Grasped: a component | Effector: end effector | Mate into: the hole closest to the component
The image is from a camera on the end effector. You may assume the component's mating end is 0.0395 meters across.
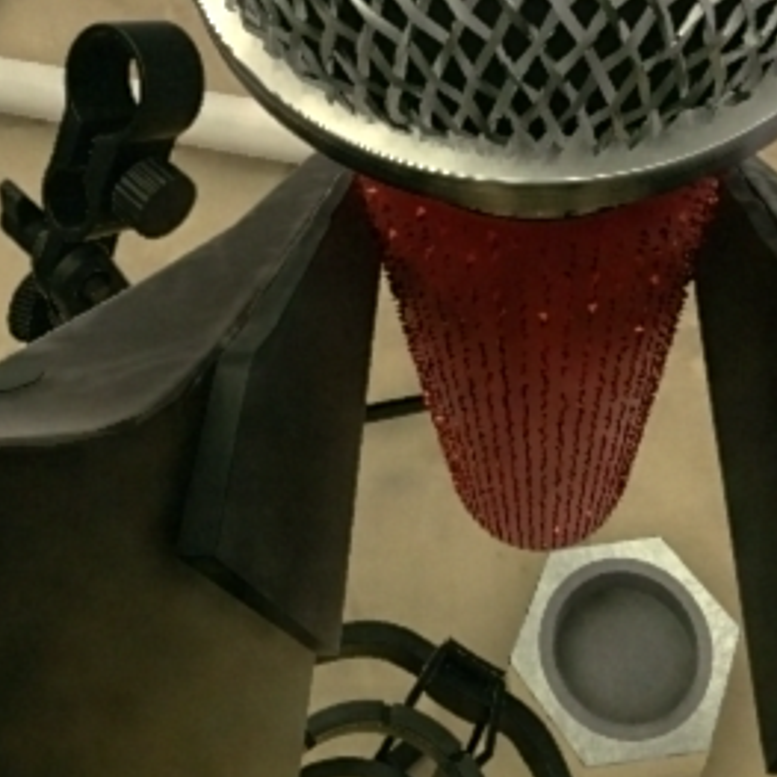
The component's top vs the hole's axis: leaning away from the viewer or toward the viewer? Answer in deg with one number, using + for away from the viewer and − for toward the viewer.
-12
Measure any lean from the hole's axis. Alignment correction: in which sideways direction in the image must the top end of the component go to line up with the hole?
Left
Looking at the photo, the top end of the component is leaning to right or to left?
right
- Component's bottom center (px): x=538, y=462
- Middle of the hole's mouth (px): x=625, y=645
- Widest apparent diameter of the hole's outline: 158 px
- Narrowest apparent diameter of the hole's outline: 143 px
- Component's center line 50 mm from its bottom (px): x=538, y=406
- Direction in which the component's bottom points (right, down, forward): [0.07, 0.48, 0.87]
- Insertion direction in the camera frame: [0.07, 0.65, 0.76]
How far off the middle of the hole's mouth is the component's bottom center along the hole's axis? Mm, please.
Can't tell exactly from this far: probably 109 to 151 mm. A closer look would help.
